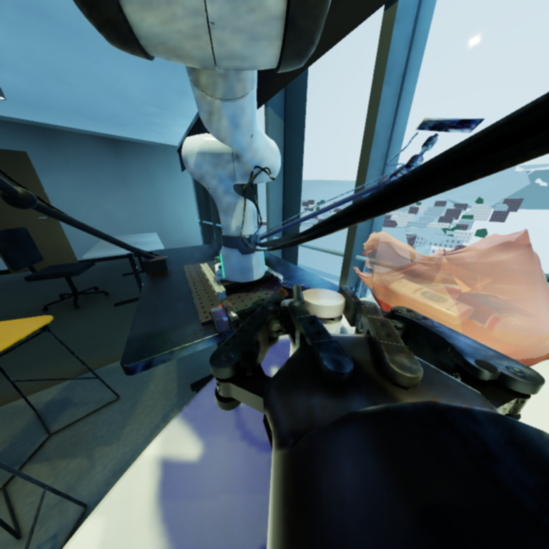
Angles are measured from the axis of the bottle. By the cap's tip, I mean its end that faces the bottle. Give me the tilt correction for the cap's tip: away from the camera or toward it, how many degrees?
Away from the camera, 7.3°
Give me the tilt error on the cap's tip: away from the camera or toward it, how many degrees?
Toward the camera, 7.3°
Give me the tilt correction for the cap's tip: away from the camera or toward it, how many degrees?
Away from the camera, 7.3°
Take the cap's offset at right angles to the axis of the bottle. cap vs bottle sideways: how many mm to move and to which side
2.0 mm, right
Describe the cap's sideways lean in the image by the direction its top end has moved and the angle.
Left, 3.0°
